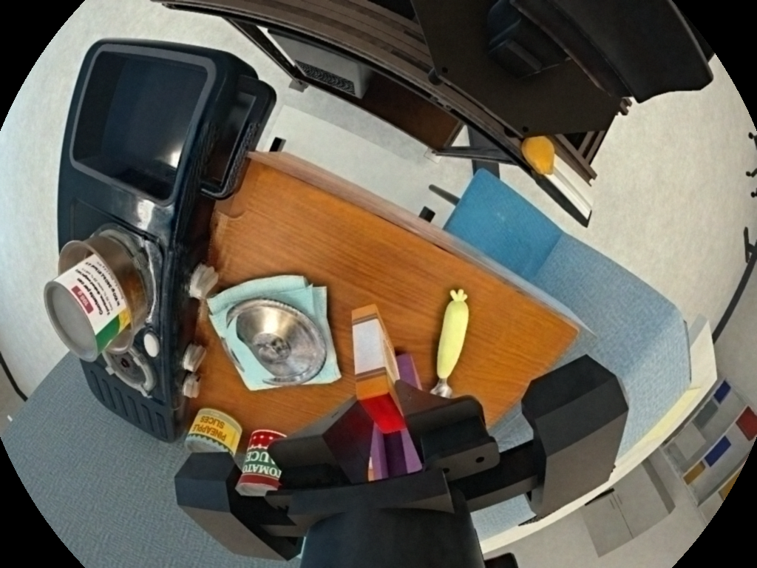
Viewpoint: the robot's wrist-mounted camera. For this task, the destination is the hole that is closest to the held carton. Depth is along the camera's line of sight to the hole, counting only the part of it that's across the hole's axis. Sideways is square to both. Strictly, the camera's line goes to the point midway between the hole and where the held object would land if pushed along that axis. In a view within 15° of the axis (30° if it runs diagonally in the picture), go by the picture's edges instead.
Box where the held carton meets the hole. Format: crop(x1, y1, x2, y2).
crop(260, 290, 510, 540)
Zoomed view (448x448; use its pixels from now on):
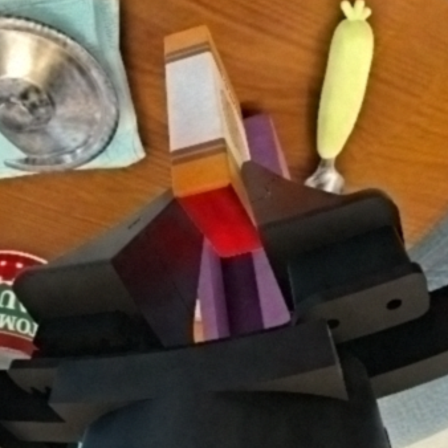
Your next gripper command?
Tilt the held carton's back end 3 deg to the near side, pivoting on its leading end. Shift the held carton 20.4 mm left and 20.2 mm to the near side. Then push it straight in.
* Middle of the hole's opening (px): (231,265)
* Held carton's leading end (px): (231,173)
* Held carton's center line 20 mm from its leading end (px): (216,146)
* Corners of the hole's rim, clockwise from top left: (202,197), (241,188), (266,342), (219,350)
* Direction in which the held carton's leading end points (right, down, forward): [0.30, 0.77, 0.57]
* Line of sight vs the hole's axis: 23 deg
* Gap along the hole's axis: 32.2 mm
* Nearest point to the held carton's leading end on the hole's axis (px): (210,239)
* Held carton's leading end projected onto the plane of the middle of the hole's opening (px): (249,206)
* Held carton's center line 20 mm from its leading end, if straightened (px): (218,148)
